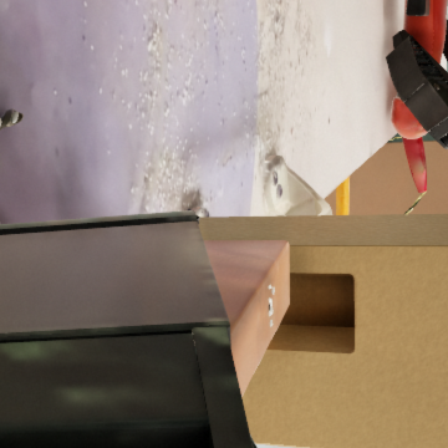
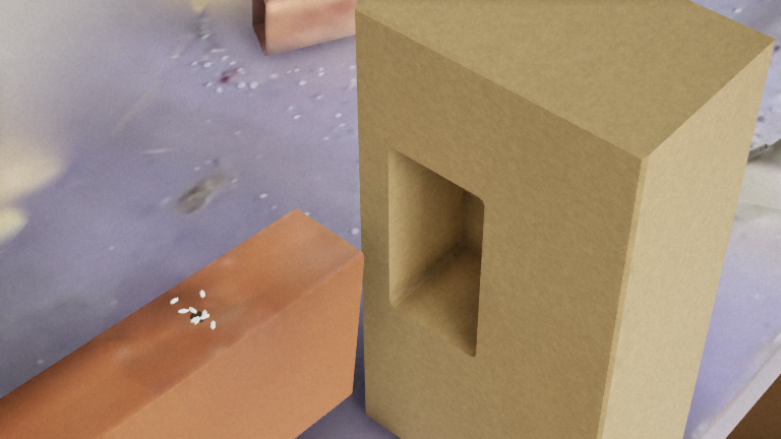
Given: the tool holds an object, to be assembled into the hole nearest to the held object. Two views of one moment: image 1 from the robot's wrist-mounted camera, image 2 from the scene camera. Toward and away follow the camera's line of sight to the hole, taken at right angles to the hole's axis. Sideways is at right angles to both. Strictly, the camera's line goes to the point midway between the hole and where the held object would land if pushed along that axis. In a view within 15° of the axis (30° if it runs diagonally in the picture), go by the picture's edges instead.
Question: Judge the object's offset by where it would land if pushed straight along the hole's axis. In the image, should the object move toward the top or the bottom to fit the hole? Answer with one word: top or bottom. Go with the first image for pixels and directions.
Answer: bottom
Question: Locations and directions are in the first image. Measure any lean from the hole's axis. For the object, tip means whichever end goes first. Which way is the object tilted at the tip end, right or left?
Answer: Left
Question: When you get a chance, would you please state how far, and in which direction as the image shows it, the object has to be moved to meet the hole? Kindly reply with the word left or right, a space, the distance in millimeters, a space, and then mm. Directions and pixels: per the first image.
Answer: right 13.4 mm
